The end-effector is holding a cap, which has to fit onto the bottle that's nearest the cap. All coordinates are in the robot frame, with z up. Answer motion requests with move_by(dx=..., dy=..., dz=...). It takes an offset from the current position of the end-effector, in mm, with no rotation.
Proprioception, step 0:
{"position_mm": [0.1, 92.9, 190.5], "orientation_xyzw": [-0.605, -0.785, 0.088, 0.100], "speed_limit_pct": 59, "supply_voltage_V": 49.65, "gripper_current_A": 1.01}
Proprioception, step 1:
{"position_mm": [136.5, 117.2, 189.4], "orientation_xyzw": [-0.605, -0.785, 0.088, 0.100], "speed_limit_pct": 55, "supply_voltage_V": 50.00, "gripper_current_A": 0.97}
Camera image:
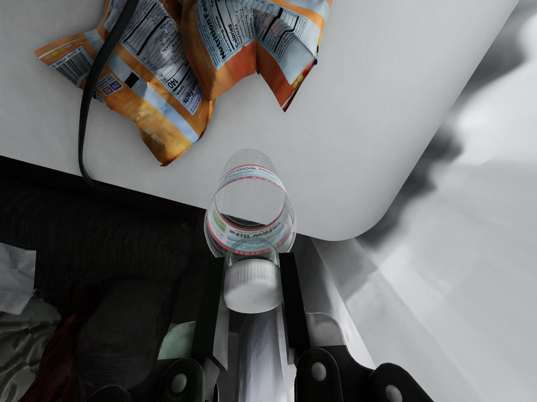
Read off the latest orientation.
[-0.605, -0.785, 0.088, 0.100]
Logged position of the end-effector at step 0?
[0.1, 92.9, 190.5]
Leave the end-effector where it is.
move_by(dx=0.0, dy=0.0, dz=0.0)
